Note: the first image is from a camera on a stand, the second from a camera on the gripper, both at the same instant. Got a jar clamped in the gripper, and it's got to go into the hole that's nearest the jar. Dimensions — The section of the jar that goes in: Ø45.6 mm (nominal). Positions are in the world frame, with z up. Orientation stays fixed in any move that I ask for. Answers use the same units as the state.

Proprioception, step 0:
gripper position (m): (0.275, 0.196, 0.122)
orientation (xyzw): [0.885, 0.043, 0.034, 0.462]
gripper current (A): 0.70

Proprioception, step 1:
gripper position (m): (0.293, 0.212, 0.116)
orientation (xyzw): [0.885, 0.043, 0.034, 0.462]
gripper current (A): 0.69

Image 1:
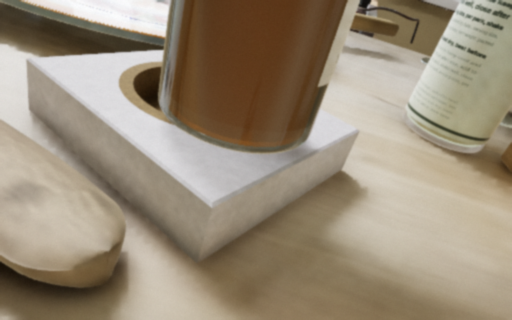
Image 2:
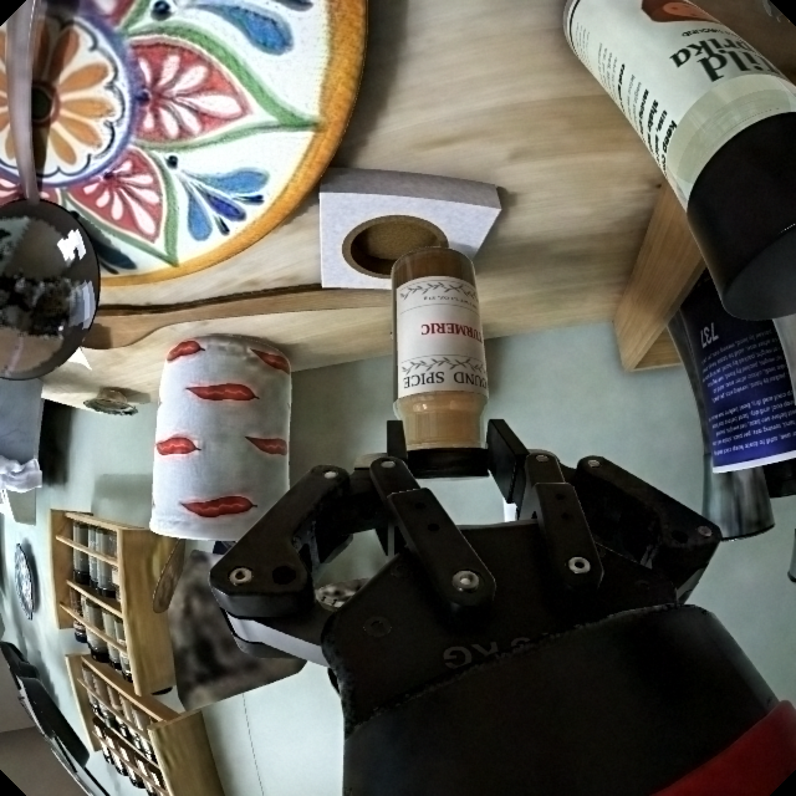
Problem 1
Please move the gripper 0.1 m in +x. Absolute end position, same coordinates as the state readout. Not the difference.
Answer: (0.393, 0.212, 0.116)
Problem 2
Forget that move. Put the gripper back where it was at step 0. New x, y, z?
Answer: (0.275, 0.196, 0.122)
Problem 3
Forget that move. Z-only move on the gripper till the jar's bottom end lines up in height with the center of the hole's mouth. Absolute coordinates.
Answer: (0.293, 0.212, 0.112)
